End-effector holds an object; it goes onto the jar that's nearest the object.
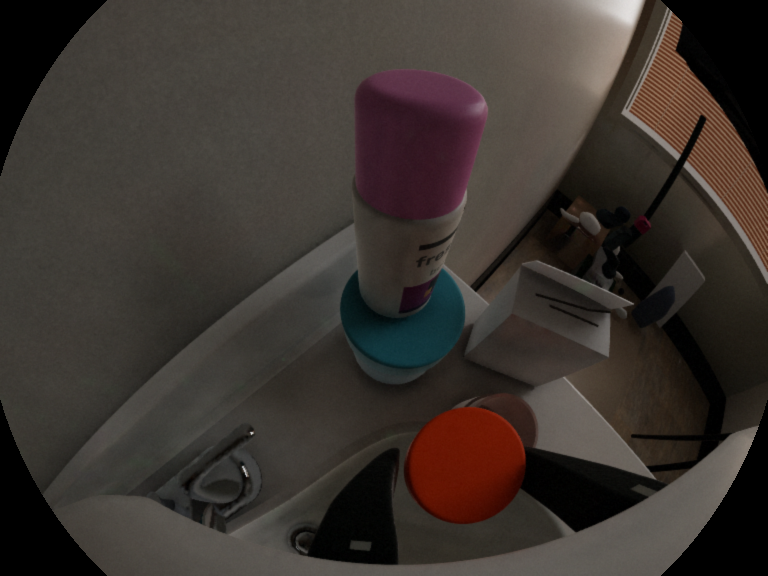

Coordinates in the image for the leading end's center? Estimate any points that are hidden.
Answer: (460, 466)
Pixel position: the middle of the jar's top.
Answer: (502, 434)
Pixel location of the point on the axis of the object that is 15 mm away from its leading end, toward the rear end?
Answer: (468, 464)
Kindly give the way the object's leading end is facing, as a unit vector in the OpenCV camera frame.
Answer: [0.00, 0.64, 0.77]
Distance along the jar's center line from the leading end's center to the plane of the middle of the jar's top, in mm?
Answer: 19 mm
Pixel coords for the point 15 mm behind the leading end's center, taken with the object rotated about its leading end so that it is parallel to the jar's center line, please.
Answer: (470, 470)
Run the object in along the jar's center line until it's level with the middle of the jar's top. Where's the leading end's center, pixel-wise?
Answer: (450, 462)
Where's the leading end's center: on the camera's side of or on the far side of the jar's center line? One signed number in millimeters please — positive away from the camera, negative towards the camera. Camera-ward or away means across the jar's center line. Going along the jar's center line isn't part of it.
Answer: -28
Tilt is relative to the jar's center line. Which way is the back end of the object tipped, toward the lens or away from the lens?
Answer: Toward the lens
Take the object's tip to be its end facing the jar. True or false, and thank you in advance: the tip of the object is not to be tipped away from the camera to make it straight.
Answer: True
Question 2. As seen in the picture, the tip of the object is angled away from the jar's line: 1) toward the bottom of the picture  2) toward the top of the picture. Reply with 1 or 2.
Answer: 1
